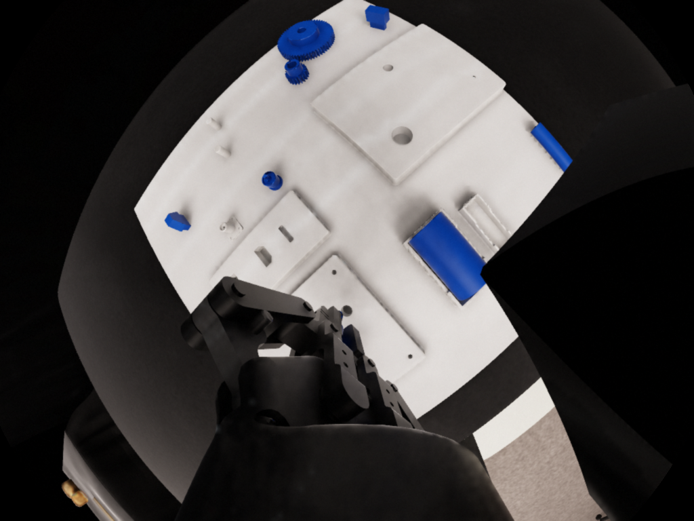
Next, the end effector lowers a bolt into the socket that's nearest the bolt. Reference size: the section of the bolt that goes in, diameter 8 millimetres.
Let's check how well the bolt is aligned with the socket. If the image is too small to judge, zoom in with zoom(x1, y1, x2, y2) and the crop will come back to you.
zoom(290, 260, 390, 360)
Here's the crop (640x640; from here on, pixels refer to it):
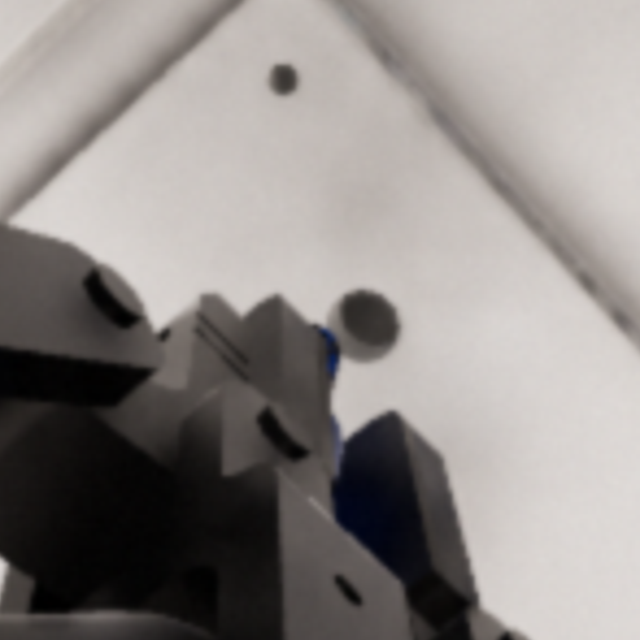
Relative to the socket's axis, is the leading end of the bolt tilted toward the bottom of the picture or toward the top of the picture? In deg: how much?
Can't tell exactly from this view: probably between 30° up and 30° down. I'd look again from closer, or from another side.
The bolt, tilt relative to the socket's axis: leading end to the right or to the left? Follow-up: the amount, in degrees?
Can't tell exactly from this view: somewhere between 39° left and 20° right. I'd look again from closer, or from another side.
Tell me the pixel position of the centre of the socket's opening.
(362, 326)
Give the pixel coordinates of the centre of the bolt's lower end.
(305, 351)
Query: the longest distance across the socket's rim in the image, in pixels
73 px
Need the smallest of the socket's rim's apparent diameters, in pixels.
69 px
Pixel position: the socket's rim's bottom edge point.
(362, 361)
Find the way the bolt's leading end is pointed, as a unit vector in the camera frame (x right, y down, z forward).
[0.08, -0.26, 0.96]
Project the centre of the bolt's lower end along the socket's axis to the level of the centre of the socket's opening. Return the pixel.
(329, 326)
